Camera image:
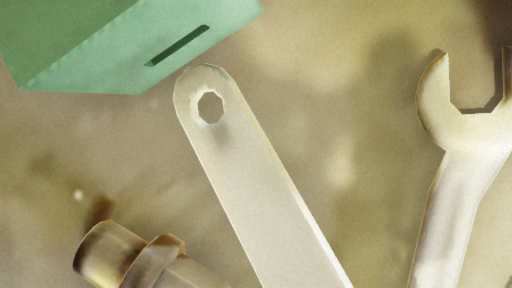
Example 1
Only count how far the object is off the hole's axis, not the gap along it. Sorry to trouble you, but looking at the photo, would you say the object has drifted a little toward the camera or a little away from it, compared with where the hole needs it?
toward
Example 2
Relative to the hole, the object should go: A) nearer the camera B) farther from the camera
B
